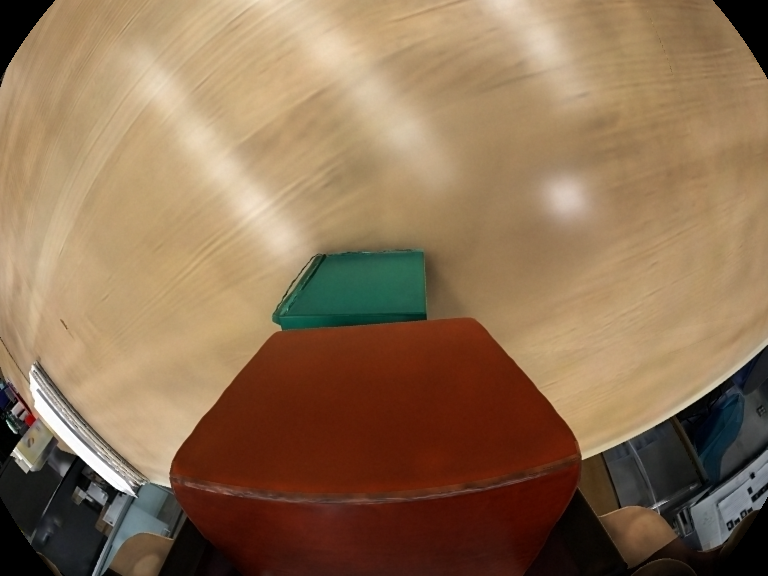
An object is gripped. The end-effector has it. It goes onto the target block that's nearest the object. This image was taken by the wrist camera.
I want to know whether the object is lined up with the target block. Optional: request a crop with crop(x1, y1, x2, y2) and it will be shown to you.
crop(220, 176, 620, 576)
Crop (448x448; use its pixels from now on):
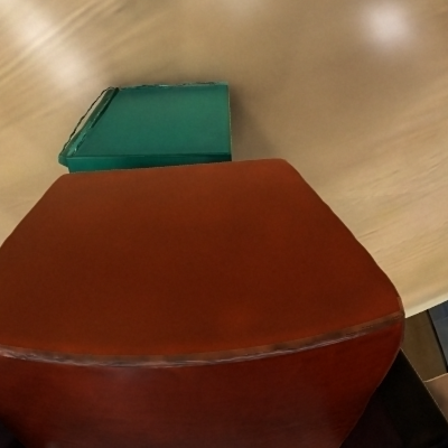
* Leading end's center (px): (179, 258)
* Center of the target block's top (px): (151, 220)
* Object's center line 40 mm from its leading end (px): (183, 400)
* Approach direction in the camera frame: [0.09, -0.47, 0.88]
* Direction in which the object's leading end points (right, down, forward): [-0.02, -0.24, 0.97]
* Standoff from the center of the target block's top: 15 mm
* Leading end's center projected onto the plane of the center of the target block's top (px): (185, 217)
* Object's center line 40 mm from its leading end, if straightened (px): (156, 418)

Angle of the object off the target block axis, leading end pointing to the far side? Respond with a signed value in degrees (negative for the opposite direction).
15.6

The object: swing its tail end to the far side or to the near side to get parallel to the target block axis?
Far side

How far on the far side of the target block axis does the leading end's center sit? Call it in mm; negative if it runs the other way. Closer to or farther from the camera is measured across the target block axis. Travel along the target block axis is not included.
-3

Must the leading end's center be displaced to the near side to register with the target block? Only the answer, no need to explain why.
No

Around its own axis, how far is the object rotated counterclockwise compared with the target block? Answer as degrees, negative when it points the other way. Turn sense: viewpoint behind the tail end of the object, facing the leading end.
-0.5

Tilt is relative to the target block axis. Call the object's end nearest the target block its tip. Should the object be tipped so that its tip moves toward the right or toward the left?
Its tip should move toward the right.

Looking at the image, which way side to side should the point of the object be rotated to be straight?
Right
